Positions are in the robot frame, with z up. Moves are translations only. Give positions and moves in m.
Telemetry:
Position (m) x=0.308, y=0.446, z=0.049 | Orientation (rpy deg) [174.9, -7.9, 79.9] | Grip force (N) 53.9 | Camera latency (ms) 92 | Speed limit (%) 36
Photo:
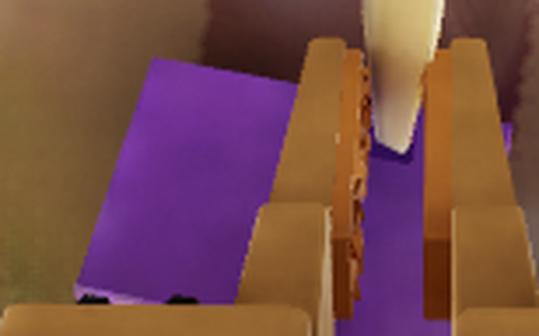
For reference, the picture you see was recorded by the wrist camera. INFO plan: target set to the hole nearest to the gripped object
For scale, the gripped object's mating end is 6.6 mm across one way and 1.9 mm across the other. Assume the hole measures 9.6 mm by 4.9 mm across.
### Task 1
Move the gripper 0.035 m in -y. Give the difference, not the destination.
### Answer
x=0.000, y=-0.035, z=0.000
